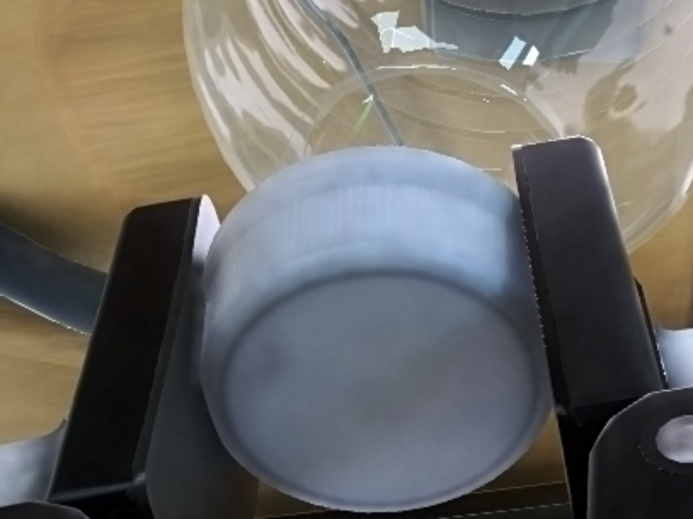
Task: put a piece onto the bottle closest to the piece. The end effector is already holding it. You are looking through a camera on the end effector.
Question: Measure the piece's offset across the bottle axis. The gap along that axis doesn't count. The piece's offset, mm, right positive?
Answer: -3 mm
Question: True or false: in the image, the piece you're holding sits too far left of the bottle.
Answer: True
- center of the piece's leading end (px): (380, 290)
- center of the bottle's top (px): (431, 208)
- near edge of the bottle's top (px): (463, 74)
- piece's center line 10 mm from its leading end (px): (382, 374)
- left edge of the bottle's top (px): (276, 174)
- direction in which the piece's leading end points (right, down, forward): [-0.06, -0.57, 0.82]
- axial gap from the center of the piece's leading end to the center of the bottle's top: 12 mm
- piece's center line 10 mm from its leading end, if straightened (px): (360, 371)
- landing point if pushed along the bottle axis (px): (401, 203)
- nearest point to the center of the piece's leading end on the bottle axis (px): (413, 296)
